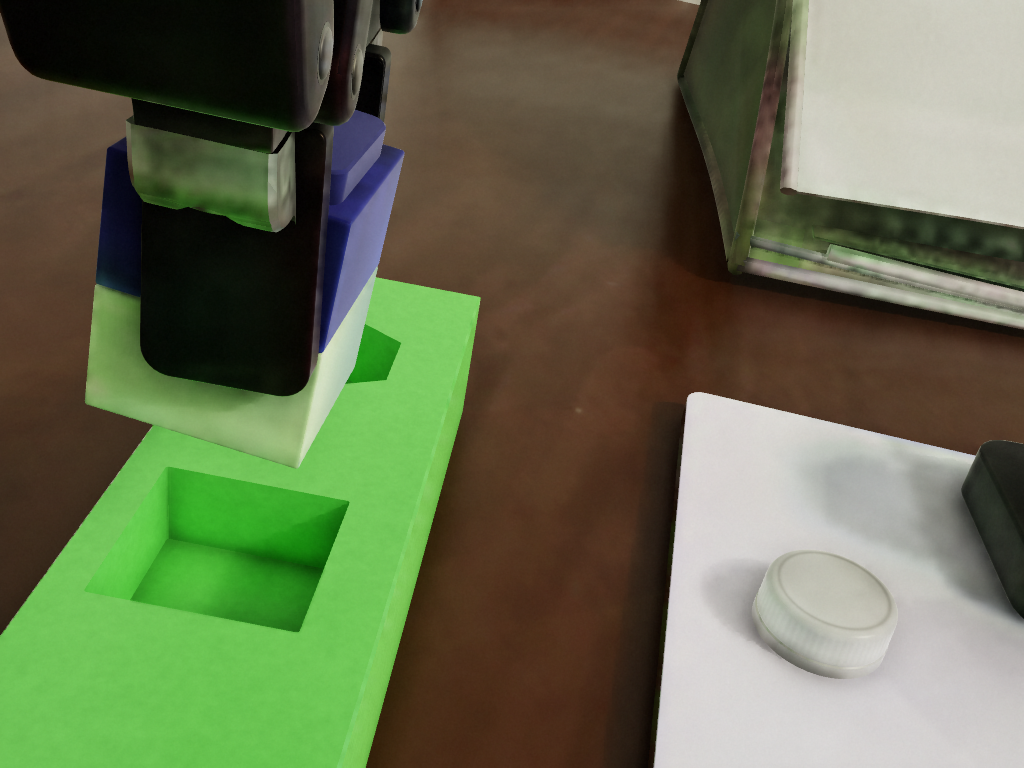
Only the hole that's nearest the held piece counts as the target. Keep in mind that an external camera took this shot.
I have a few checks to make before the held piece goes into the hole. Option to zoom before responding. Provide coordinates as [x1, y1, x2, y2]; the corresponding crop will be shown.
[10, 230, 510, 730]
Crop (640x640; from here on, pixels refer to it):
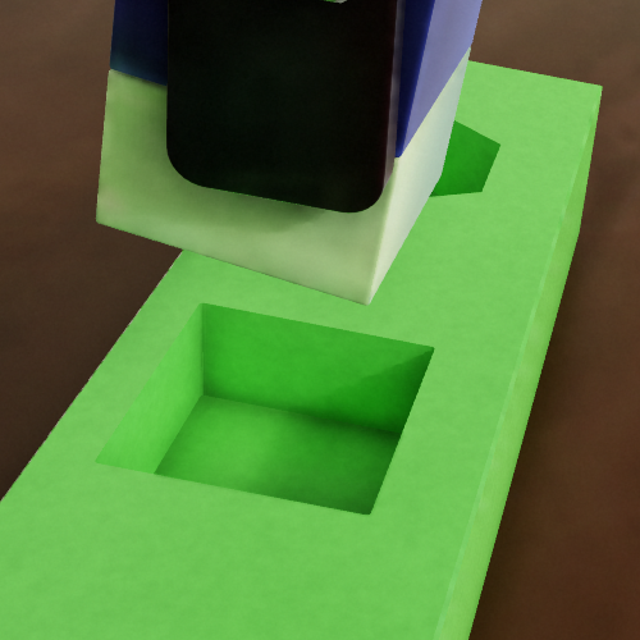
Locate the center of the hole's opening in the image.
(278, 400)
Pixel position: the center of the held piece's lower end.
(282, 197)
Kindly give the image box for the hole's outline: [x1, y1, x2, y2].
[93, 302, 435, 515]
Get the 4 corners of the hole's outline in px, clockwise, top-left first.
(200, 302), (435, 347), (369, 515), (93, 462)
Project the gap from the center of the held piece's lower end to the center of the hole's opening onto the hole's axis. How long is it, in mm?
33 mm
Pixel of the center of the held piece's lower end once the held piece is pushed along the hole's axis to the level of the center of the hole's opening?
(276, 403)
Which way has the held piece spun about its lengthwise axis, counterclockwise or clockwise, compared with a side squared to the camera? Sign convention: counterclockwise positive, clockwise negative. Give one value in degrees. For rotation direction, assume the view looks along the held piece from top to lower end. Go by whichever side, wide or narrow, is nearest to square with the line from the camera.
-15
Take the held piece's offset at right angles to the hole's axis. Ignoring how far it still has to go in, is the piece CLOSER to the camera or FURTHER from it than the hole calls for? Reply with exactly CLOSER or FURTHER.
CLOSER
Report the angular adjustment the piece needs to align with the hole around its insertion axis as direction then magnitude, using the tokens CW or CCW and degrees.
CCW 2
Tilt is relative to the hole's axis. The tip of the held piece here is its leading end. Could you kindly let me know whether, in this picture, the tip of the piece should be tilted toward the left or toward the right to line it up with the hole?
The tip should be tilted toward the right.
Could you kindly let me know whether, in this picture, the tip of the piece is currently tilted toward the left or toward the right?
The tip is tilted toward the left.
